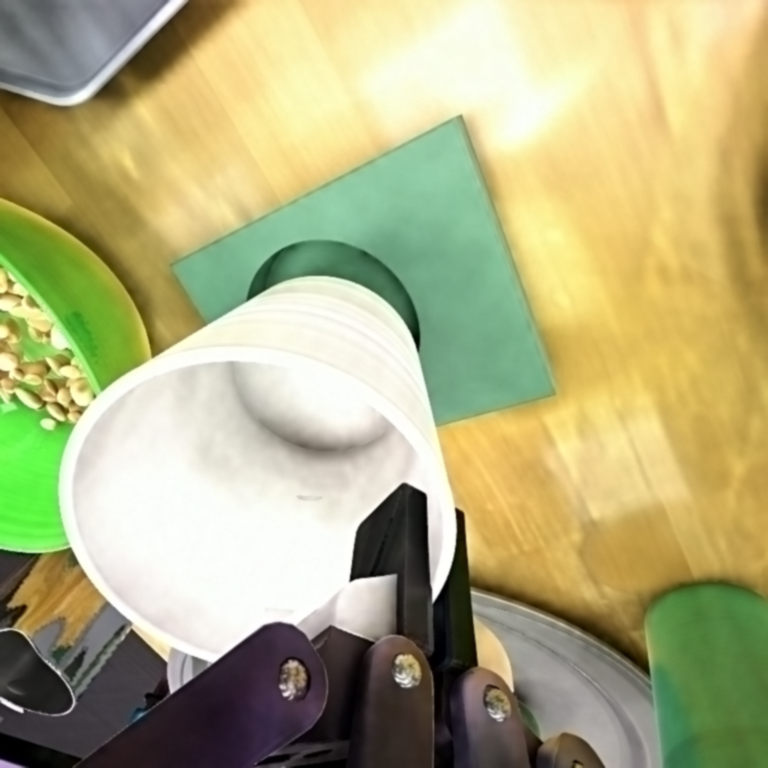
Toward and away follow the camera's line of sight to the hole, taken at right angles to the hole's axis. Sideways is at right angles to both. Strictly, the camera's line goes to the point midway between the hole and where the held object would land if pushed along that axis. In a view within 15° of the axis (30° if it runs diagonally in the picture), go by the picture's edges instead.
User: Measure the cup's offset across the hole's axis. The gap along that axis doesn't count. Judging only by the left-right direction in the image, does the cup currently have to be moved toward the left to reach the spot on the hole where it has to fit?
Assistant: Yes
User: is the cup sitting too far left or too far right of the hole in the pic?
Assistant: too far right
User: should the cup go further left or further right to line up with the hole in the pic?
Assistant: further left
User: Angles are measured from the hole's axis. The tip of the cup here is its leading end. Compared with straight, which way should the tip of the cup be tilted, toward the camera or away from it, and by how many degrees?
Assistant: Toward the camera, 12°
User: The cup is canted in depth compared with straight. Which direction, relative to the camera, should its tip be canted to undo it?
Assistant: Toward the camera
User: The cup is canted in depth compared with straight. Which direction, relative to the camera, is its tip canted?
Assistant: Away from the camera
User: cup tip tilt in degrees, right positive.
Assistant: -5
